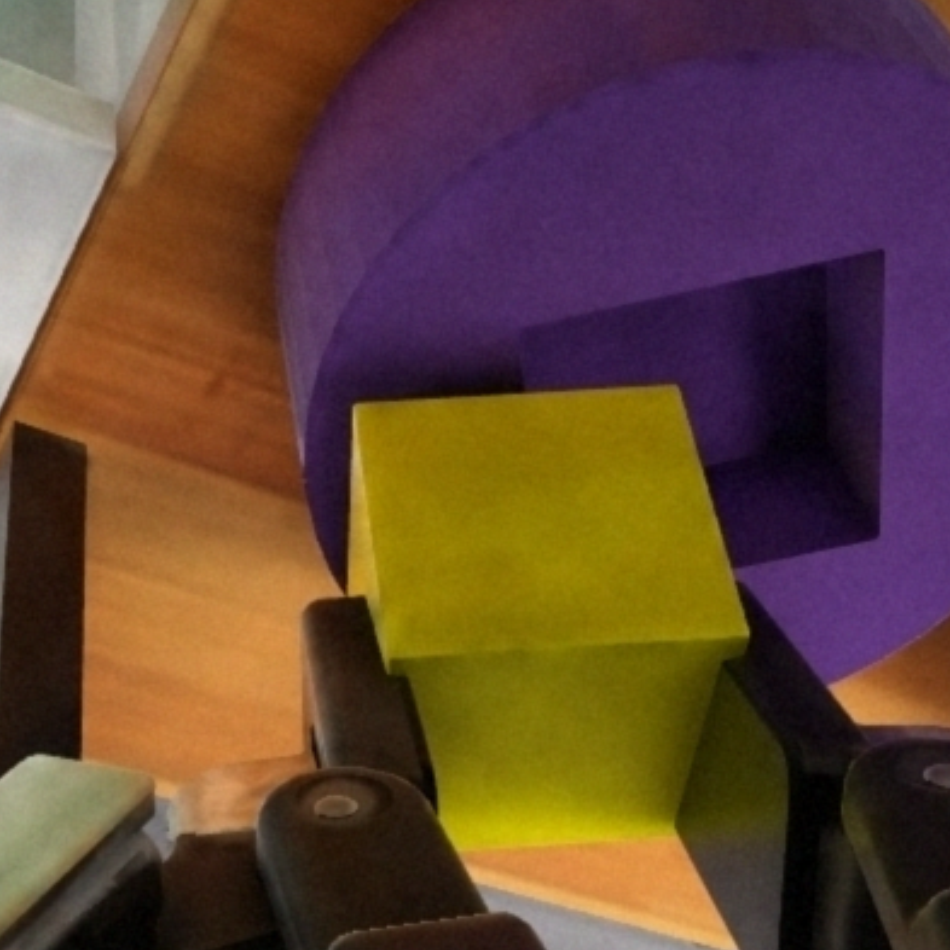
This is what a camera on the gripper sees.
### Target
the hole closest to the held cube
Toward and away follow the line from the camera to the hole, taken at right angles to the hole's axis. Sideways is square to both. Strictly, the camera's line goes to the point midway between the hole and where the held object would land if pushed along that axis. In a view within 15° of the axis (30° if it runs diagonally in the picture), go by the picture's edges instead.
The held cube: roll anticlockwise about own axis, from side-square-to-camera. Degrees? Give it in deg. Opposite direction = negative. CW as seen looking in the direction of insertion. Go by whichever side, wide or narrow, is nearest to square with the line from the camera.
-12

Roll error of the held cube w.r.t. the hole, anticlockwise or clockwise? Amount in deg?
Clockwise, 10°

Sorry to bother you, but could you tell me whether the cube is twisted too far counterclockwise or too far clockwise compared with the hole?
Clockwise

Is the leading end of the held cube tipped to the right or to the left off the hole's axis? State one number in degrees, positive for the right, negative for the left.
5

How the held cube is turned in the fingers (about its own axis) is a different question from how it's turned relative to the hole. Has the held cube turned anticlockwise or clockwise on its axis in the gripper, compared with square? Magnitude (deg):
0°

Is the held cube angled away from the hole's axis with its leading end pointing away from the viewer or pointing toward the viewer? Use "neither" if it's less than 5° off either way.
Toward

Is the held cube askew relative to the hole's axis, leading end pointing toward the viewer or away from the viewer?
Toward

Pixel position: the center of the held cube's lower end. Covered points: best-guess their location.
(502, 506)

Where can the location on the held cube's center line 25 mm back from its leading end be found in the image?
(544, 721)

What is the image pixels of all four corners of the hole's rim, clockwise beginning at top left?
(516, 327), (885, 248), (879, 539), (553, 606)

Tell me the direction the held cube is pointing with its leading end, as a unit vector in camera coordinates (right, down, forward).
[-0.07, -0.78, 0.62]

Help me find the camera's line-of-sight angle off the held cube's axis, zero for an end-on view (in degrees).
49°

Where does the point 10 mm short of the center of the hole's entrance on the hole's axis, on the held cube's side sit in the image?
(736, 502)

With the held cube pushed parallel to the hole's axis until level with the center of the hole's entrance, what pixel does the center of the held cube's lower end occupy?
(496, 484)
